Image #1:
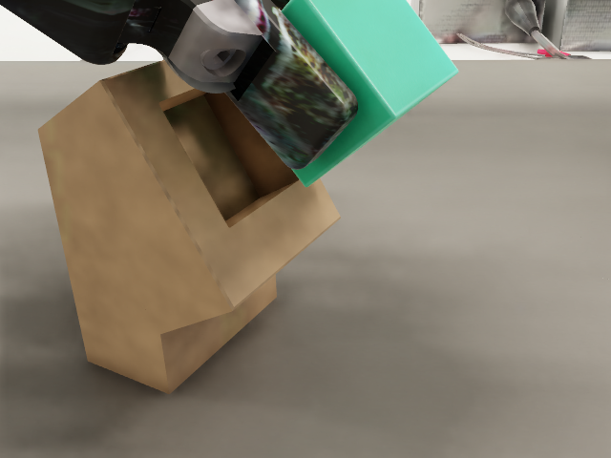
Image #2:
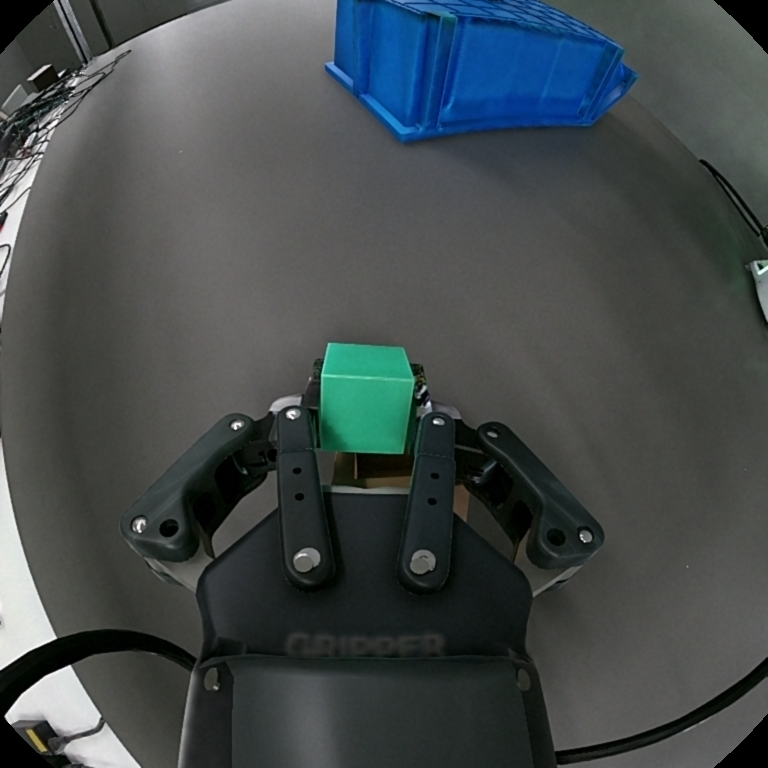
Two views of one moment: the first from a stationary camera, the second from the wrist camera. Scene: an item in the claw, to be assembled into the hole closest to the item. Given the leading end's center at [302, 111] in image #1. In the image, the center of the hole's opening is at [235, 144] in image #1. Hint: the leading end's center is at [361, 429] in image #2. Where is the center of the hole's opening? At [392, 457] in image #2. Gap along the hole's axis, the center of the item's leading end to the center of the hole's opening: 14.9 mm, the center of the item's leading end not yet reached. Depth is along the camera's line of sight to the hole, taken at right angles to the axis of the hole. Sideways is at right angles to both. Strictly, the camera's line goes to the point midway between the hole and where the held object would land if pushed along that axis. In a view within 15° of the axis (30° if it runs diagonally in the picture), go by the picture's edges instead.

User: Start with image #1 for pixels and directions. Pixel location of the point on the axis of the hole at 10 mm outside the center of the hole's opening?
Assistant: [260, 130]
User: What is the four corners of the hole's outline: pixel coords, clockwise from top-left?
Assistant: [158, 102], [240, 70], [299, 179], [229, 228]
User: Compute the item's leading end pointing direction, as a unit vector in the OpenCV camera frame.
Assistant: [-0.57, 0.40, 0.72]
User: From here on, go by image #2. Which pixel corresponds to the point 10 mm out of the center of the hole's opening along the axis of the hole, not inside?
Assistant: [392, 438]
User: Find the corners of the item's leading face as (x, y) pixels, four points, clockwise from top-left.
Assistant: [326, 408], [395, 412], [403, 454], [320, 451]
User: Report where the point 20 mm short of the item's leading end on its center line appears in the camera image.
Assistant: [364, 391]
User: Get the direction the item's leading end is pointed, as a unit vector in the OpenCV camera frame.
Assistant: [-0.10, 0.89, 0.44]
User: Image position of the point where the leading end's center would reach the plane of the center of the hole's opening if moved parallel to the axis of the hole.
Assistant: [363, 458]
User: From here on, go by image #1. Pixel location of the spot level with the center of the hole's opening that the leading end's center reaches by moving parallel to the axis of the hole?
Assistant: [264, 131]
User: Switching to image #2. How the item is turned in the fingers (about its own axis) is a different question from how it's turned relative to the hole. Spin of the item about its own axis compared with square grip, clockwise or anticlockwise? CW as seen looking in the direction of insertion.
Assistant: anticlockwise
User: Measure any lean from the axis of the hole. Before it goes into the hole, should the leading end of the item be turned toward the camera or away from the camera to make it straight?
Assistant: toward
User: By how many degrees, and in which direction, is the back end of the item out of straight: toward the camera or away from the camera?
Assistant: 11°, toward the camera
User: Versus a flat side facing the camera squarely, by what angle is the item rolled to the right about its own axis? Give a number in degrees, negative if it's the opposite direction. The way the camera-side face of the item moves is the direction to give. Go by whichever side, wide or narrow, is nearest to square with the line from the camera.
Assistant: 3
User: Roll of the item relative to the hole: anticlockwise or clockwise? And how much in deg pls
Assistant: 1 degree anticlockwise
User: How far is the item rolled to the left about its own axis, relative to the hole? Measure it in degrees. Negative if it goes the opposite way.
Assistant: -1
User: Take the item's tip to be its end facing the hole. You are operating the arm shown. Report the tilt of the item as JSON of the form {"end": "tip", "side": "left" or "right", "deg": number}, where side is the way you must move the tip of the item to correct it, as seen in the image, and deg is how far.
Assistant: {"end": "tip", "side": "right", "deg": 7}
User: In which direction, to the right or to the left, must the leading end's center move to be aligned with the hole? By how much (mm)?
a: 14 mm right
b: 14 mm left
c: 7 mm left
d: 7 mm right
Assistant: a
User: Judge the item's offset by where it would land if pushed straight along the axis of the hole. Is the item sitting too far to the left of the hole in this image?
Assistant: Yes
